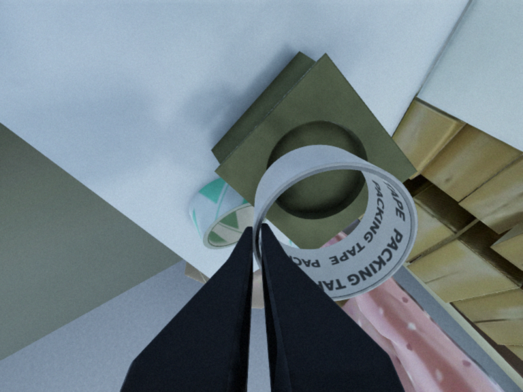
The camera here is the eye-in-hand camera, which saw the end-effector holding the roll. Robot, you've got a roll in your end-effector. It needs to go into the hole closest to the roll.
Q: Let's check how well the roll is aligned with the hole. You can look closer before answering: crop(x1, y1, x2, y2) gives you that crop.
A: crop(210, 80, 410, 280)
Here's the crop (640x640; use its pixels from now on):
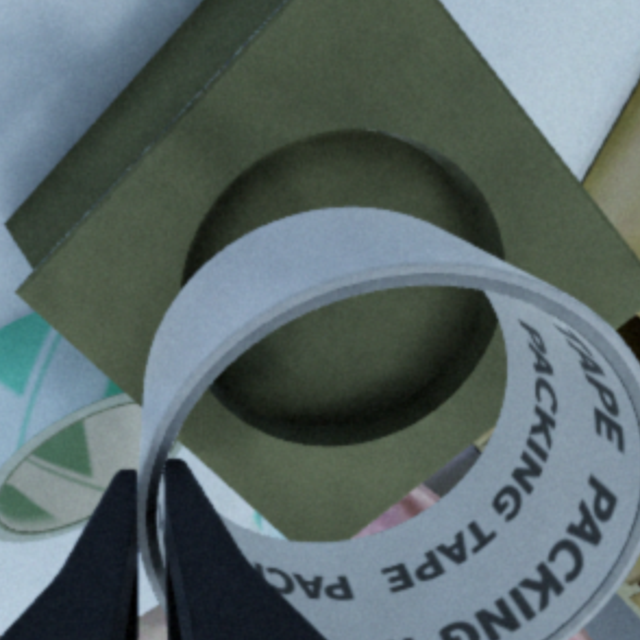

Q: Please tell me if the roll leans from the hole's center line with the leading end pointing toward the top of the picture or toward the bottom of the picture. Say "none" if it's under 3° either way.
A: none

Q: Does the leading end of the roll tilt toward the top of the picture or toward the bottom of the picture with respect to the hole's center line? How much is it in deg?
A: 2° up

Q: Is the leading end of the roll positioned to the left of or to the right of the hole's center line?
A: left

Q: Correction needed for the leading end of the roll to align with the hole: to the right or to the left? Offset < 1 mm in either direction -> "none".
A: right

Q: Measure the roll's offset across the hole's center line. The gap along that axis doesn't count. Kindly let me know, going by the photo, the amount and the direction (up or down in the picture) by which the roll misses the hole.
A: Down, 13.3 mm

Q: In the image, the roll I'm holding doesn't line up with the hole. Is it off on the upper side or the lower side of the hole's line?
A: lower
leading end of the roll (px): (331, 397)
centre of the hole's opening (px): (341, 300)
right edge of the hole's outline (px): (503, 300)
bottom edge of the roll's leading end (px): (315, 553)
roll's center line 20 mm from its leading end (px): (354, 440)
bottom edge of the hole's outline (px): (328, 446)
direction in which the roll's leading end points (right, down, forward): [0.00, -0.38, 0.92]
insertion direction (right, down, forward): [0.00, -0.35, 0.94]
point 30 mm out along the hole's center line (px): (374, 335)
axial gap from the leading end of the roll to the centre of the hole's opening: 33.6 mm
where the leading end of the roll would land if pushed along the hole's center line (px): (302, 349)
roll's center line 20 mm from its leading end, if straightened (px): (354, 437)
